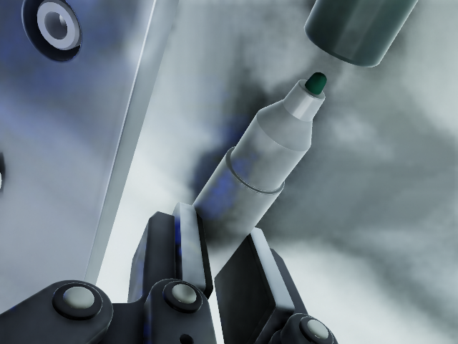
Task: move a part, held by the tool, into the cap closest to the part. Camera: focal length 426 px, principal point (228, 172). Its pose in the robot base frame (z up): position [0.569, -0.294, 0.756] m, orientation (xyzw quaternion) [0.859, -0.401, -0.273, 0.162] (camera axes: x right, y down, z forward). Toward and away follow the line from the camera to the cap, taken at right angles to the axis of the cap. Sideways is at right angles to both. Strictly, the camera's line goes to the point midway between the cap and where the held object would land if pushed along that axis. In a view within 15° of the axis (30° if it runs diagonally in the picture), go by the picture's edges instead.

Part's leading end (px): (322, 74)
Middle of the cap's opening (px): (340, 45)
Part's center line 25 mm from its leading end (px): (265, 155)
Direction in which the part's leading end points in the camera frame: [0.44, -0.67, -0.60]
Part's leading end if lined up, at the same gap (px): (324, 75)
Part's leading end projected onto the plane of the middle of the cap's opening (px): (338, 44)
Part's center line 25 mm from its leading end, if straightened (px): (276, 160)
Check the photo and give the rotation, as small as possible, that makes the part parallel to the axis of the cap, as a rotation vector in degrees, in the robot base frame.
[0, -1, 7]
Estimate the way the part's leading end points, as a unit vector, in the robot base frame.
[0.99, 0.11, -0.01]
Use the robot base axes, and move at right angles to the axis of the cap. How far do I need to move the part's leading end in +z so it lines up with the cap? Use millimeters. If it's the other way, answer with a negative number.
-0.1
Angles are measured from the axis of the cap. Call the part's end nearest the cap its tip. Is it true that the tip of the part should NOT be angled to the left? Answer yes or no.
no
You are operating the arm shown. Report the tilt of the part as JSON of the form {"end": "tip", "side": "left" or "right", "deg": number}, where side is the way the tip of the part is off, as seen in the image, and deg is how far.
{"end": "tip", "side": "right", "deg": 7.0}
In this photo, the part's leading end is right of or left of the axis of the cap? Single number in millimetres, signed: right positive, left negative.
-0.5
